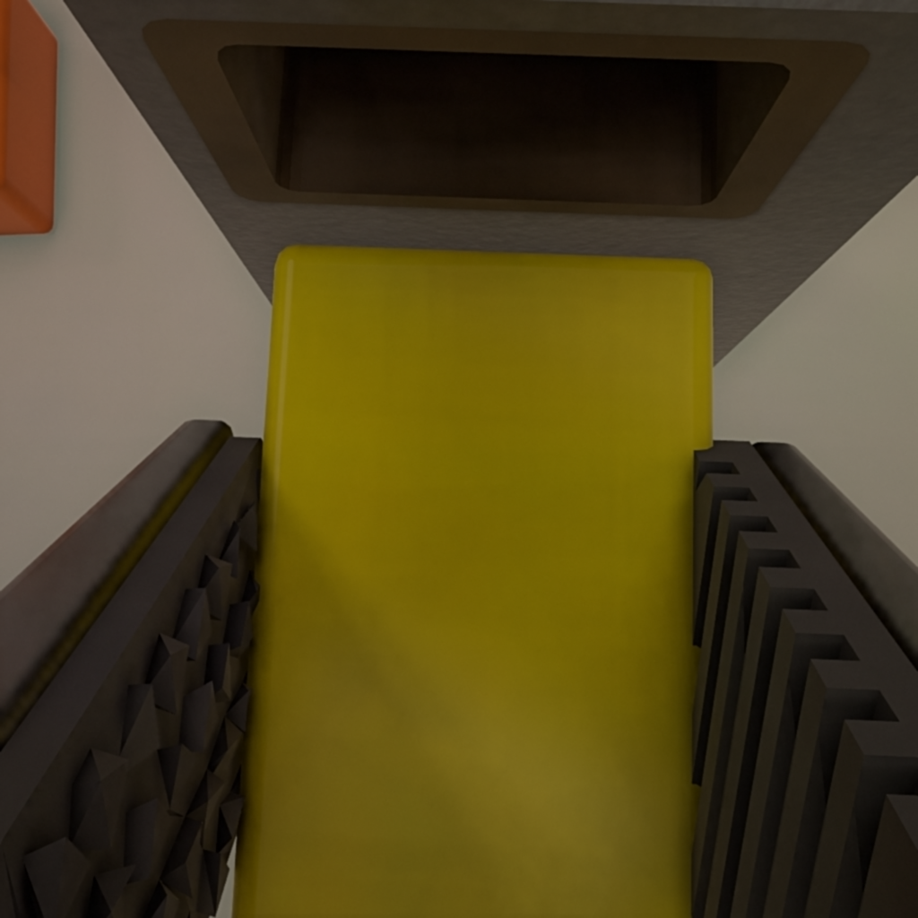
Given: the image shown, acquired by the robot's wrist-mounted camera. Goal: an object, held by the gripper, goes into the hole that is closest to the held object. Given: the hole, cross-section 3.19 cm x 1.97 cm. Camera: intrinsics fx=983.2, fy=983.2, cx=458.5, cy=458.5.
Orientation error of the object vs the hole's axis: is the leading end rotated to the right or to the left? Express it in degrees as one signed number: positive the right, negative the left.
0
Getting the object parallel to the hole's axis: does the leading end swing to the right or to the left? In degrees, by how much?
0°
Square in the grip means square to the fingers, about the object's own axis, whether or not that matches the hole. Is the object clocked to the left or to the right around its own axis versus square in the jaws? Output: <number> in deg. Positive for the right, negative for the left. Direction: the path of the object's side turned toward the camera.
+1
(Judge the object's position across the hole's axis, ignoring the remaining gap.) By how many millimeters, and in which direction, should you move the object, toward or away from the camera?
9.8 mm toward the camera
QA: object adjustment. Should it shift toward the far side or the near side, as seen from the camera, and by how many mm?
Near side, 9.8 mm
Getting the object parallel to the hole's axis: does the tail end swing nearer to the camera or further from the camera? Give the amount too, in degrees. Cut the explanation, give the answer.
1° further
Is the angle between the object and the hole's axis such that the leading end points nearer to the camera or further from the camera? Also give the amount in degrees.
1° further
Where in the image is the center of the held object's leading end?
(490, 286)
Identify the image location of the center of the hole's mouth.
(497, 137)
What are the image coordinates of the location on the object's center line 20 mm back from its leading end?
(481, 561)
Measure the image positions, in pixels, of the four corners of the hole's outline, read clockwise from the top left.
(209, 43), (799, 63), (710, 206), (279, 191)
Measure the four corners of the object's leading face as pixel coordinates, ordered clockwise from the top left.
(272, 237), (718, 253), (664, 325), (310, 312)
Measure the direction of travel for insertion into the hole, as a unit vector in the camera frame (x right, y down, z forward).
[0.04, -0.99, 0.14]
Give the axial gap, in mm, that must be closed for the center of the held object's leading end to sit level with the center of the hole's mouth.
6.7 mm
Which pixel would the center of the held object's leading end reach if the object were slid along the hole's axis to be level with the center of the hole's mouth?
(494, 198)
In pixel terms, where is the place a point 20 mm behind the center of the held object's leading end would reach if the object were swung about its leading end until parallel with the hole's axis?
(479, 561)
